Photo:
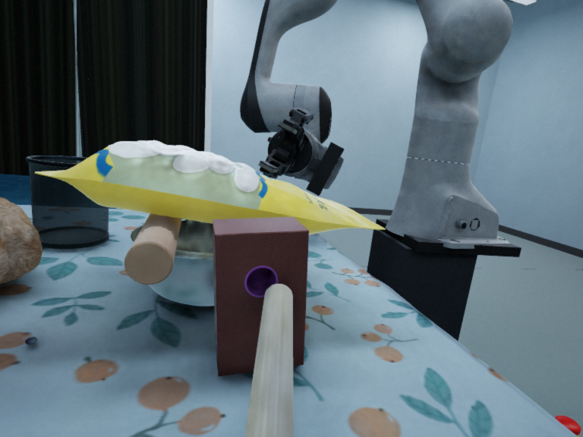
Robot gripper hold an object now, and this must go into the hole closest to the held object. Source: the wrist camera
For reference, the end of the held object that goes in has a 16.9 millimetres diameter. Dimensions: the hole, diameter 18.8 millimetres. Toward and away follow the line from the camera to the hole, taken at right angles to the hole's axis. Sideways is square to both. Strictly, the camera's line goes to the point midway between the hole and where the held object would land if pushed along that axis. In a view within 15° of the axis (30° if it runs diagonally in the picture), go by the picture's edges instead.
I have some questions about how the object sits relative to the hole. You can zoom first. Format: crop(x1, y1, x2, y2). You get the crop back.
crop(220, 230, 330, 340)
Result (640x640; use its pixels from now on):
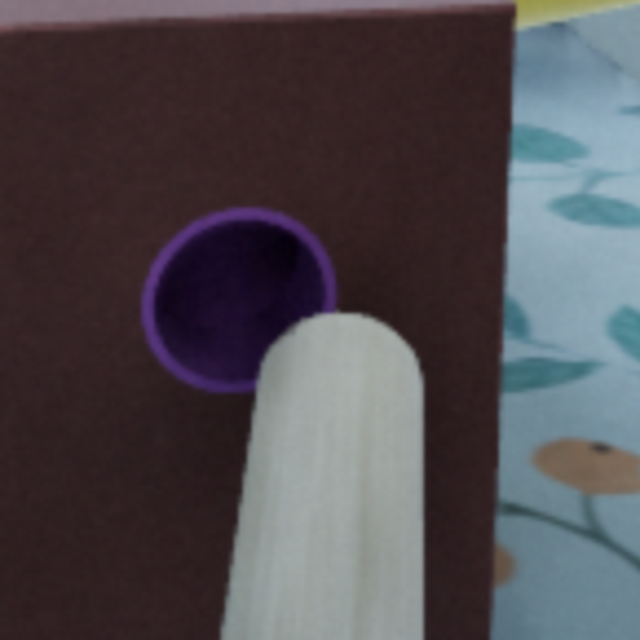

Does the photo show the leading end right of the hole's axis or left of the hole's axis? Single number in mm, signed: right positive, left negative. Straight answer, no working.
+5.9

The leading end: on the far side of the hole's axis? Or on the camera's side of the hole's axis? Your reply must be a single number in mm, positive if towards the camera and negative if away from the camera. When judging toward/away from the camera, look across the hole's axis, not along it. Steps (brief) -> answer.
Leading end at (340, 383), hole at (240, 301)
Gap along the axis ≈ 13.7 mm
Pushed straight in, it lands at (313, 329)
Its miss has a component of 57.4 px away from the camera
Scale that way ≈ 8.34 px/mm
Offset = 57.4 / 8.34 = 6.9 mm
=> -6.9

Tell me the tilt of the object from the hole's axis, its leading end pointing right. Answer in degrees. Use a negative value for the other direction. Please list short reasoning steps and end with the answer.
Leading end at (340, 383)
30 mm back along its center line: (330, 549)
If it were straight, that would be at (413, 527)
The difference has a component of 84.6 px left
At about 11.28 px/mm, that's 84.6 / 11.28 = 7.5 mm
Its tail end leans asin(7.5 / 30) = 14° that way, so its leading end points right
=> +14
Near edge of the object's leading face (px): (309, 314)
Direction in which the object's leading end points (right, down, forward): [0.00, -0.29, 0.96]
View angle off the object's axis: 29°
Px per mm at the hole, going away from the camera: 8.4
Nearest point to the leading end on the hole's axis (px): (263, 354)
